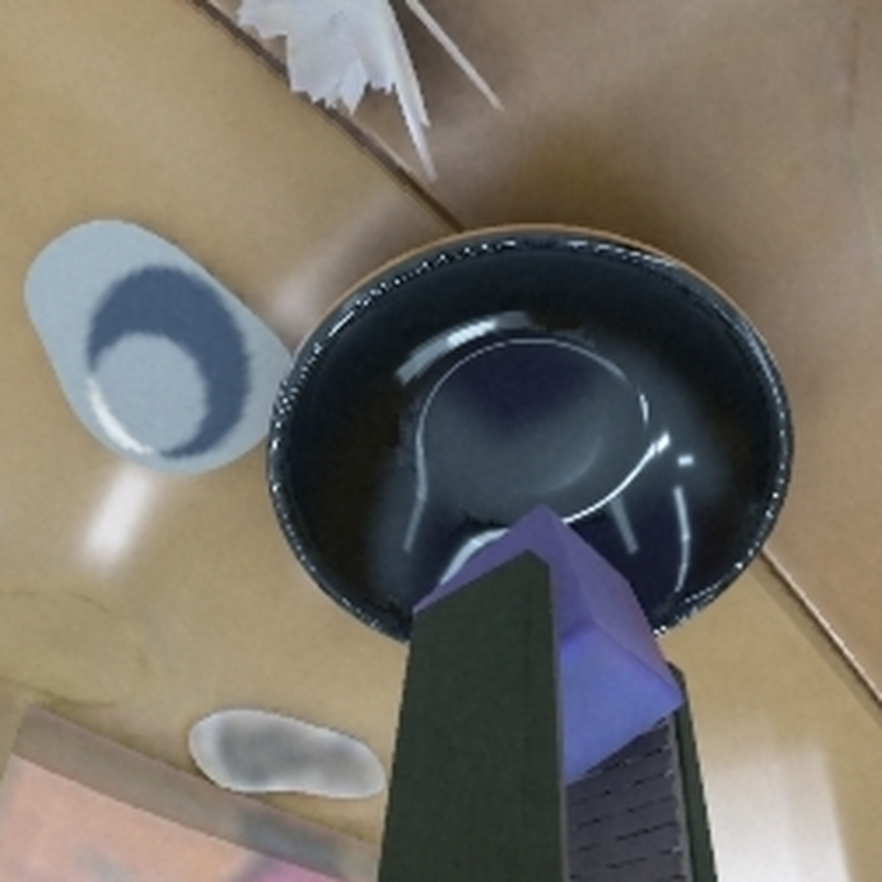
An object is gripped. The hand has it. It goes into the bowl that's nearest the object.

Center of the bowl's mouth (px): (535, 496)
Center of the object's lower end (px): (524, 595)
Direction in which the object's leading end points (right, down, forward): [-0.22, -0.67, 0.71]
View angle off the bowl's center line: 39°
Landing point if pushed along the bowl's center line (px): (520, 534)
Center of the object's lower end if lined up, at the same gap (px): (541, 556)
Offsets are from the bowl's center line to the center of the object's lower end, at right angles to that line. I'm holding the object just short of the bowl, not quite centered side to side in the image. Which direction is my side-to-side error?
Leftward.
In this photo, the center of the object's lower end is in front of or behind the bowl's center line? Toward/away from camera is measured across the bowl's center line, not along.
Behind
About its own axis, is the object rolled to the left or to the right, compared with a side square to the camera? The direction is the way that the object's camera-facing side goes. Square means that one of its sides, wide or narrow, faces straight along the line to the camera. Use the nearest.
Left
